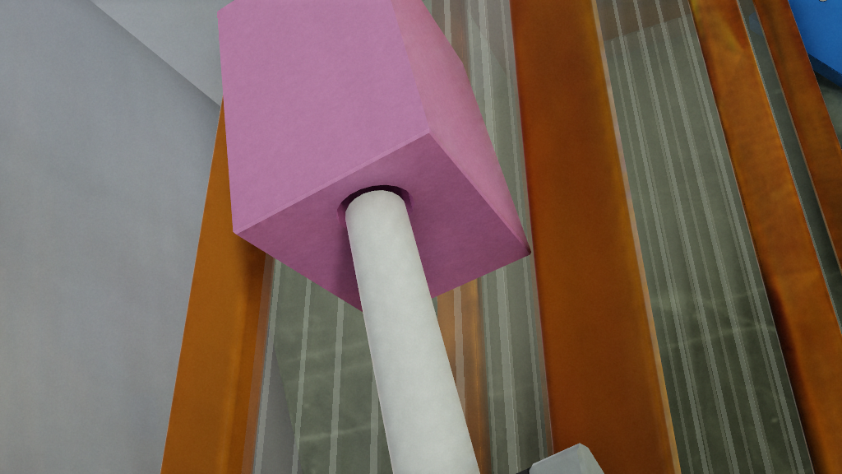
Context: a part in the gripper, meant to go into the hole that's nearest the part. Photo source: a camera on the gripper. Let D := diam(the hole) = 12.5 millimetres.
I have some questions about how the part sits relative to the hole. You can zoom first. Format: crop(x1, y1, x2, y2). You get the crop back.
crop(210, 120, 540, 450)
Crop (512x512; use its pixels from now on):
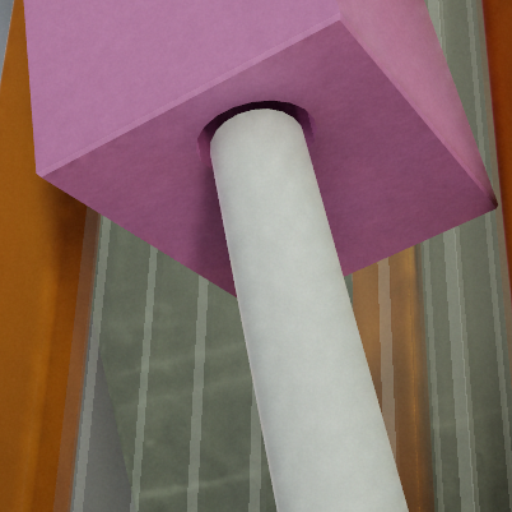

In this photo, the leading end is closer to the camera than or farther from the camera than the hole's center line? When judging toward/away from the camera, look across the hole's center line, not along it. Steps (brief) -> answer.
Leading end at [257, 144], hole at [257, 139]
Gap along the axis ≈ 1.7 mm
Pushed straight in, it lands at [254, 130]
Its miss has a component of 9.3 px closer to the camera
Scale that way ≈ 5.82 px/mm
Offset = 9.3 / 5.82 = 1.6 mm
Answer: closer

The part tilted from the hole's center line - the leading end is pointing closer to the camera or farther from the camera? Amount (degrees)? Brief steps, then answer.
If it were straight, the part would be seen about 54° from end-on
It's seen about 45° from end-on
Its tail end leans 54 - 45 = 9° closer to the camera, so its leading end points farther from the camera
Answer: farther, 9°
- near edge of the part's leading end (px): [249, 110]
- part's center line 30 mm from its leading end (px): [317, 400]
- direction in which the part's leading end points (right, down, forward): [-0.21, -0.71, 0.67]
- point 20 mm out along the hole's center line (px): [295, 311]
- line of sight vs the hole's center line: 54°
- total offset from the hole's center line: 1.6 mm
